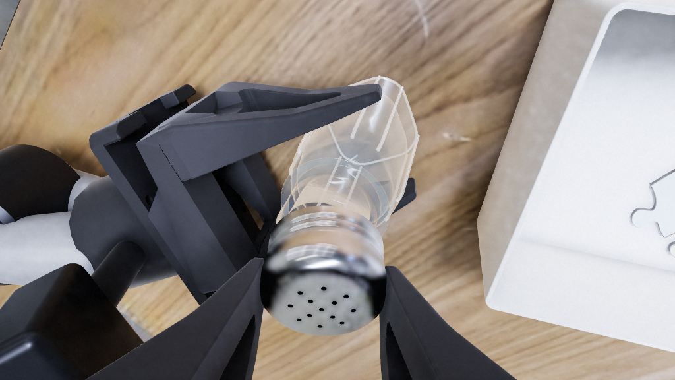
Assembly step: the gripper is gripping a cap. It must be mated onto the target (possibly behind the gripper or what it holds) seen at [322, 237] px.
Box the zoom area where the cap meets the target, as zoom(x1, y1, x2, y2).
zoom(200, 150, 400, 350)
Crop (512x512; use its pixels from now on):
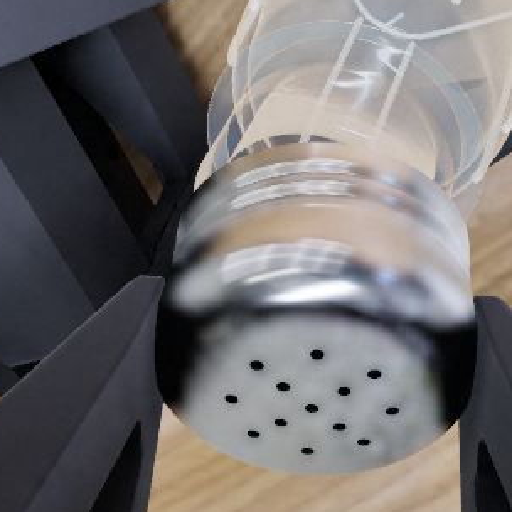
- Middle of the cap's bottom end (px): (322, 250)
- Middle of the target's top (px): (312, 222)
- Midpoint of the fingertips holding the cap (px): (317, 330)
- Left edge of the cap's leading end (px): (180, 217)
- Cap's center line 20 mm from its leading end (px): (313, 397)
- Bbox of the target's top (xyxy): [195, 114, 436, 319]
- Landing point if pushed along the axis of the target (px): (333, 224)
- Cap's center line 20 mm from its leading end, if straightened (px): (273, 375)
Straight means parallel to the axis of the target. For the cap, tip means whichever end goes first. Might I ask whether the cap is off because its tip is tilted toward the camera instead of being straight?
Yes
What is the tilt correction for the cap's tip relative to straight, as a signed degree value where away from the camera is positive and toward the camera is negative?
+4°
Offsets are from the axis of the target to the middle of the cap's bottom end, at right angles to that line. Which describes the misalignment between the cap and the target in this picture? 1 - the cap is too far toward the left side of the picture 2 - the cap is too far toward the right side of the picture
2
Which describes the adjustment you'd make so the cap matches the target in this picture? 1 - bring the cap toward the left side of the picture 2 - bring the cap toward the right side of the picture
1
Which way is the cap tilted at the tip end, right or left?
Left
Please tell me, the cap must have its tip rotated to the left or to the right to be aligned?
To the right.
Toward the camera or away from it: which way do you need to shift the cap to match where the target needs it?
Away
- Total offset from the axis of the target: 2.5 mm
